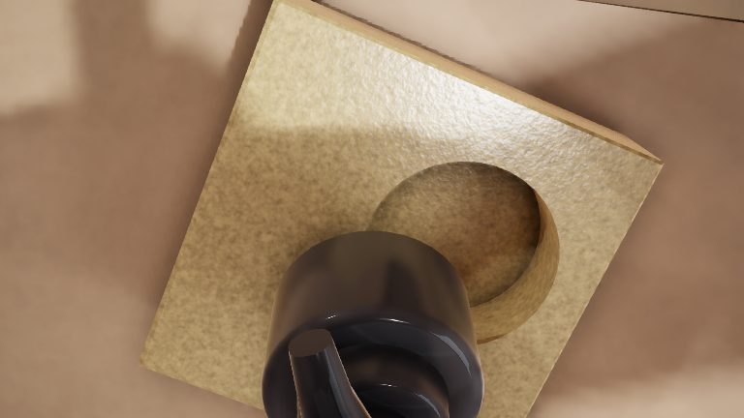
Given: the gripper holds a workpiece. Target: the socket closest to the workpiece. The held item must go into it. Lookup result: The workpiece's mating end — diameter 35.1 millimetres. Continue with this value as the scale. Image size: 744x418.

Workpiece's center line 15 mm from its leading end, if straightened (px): (372, 353)
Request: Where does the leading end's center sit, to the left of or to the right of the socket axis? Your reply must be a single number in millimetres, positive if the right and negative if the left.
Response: -18.3
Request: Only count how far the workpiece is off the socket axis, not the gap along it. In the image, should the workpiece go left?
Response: No
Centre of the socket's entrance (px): (460, 257)
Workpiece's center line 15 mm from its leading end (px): (372, 370)
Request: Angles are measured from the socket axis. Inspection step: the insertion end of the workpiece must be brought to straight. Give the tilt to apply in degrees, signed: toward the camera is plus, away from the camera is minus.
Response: -12°
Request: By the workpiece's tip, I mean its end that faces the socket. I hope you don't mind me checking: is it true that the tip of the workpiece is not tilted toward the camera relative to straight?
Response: No
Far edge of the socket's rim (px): (474, 345)
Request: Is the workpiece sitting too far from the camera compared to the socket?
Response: Yes
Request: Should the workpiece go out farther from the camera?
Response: No
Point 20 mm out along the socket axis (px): (474, 298)
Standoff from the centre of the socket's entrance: 15.8 mm
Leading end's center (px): (371, 314)
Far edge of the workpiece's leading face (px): (387, 387)
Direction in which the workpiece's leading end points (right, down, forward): [-0.01, -0.50, 0.87]
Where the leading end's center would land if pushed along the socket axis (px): (370, 280)
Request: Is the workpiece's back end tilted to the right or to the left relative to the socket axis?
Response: Left
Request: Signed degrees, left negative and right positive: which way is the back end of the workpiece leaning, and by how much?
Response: -2°
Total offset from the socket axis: 18.4 mm
